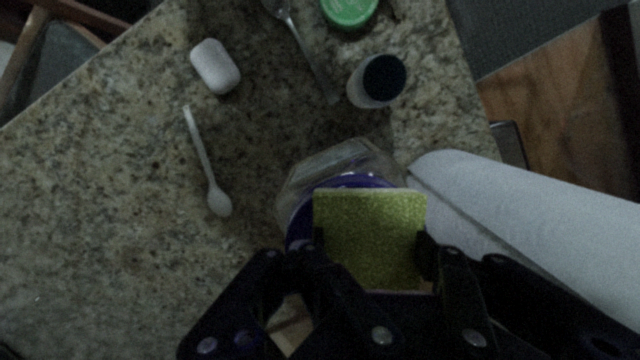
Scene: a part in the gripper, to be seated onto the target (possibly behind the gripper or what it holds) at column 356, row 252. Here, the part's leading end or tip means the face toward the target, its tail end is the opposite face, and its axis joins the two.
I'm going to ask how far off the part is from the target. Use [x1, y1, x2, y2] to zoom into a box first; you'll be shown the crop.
[270, 120, 510, 360]
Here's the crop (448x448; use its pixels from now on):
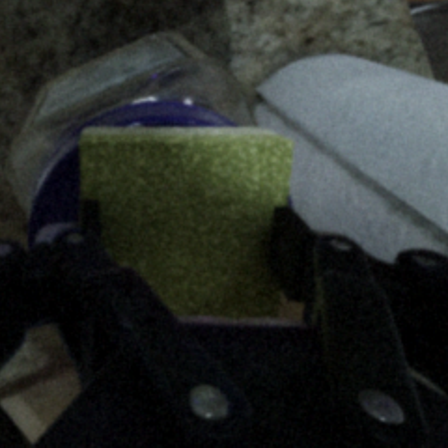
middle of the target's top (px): (161, 246)
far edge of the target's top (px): (186, 350)
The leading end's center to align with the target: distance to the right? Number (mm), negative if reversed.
-1.1
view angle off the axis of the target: 35 degrees
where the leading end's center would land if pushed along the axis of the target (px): (164, 247)
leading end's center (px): (169, 267)
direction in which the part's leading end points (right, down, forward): [0.01, -0.20, 0.98]
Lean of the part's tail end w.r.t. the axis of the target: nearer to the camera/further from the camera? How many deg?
nearer, 5 degrees
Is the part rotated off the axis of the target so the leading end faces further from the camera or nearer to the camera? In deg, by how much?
further, 5 degrees
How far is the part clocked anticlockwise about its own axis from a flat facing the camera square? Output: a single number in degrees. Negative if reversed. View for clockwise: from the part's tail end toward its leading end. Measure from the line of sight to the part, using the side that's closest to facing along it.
-16
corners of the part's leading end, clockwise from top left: (81, 125), (270, 126), (247, 391), (82, 388)
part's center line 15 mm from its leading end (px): (175, 289)
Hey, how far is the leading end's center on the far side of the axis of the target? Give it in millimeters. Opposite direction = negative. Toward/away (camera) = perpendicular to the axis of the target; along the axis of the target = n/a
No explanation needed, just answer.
0.9
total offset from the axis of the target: 1.4 mm
